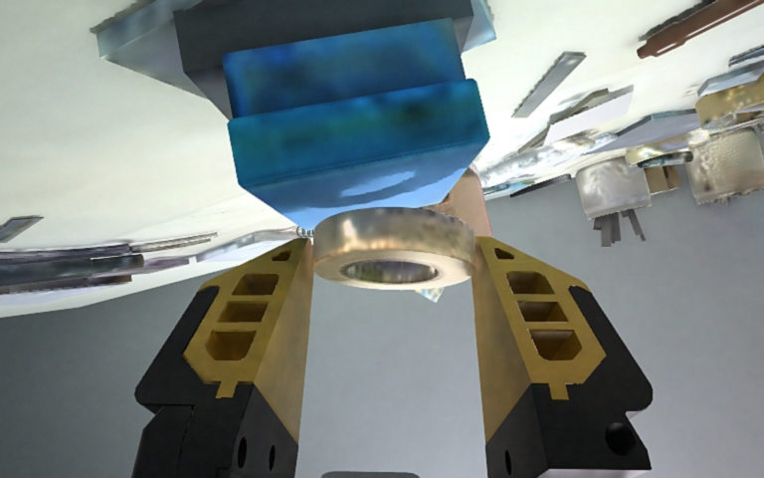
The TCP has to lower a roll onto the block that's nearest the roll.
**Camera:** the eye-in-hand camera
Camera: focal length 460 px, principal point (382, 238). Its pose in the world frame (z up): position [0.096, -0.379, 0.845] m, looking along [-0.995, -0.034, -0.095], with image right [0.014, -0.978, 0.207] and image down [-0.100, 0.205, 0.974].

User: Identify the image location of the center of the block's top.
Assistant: (370, 198)
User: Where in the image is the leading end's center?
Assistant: (393, 236)
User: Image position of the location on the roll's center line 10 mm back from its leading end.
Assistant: (393, 264)
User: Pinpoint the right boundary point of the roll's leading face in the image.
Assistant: (474, 236)
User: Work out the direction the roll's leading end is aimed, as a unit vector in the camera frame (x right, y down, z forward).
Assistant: [0.03, -0.95, 0.31]
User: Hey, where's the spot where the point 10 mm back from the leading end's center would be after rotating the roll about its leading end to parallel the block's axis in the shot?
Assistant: (400, 264)
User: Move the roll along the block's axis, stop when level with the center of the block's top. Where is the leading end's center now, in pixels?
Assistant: (383, 189)
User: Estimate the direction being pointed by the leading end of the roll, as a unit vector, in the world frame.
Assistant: [-0.21, -0.23, -0.95]
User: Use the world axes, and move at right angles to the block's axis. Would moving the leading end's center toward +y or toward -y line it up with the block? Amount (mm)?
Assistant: +y, 4.7 mm
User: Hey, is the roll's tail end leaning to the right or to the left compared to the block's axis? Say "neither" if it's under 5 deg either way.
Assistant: Left
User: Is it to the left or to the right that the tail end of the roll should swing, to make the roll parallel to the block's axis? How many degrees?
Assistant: Right, 12.8 deg
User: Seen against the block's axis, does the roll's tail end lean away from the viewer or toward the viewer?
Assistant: Toward
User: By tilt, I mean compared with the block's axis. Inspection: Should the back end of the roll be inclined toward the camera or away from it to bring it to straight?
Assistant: The back end should be inclined 13.3° away from the camera.
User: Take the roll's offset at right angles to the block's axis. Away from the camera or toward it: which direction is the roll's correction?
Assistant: Away from the camera.
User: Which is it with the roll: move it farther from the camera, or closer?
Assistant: Move it farther from the camera, 9.8 mm.
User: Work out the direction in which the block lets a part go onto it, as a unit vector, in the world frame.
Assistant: [0.00, 0.00, -1.00]
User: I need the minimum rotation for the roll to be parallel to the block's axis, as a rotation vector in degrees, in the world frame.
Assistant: [14, -12, 0]
